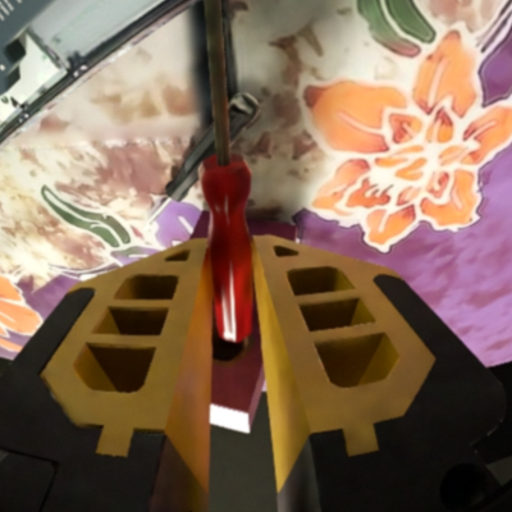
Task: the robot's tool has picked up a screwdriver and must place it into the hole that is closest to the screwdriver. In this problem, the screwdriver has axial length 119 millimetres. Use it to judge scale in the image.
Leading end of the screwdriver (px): (234, 333)
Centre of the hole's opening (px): (222, 338)
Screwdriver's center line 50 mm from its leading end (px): (225, 195)
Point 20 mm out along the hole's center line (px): (217, 308)
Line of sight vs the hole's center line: 25°
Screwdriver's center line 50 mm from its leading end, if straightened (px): (222, 221)
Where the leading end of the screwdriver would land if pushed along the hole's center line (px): (236, 344)
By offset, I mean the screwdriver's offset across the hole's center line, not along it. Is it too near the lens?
Yes
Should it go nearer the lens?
No
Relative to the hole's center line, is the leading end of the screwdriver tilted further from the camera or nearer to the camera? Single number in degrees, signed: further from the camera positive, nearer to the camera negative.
-9
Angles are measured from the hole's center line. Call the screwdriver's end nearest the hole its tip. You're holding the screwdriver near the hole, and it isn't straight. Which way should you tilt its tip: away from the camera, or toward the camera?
away
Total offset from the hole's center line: 4.8 mm
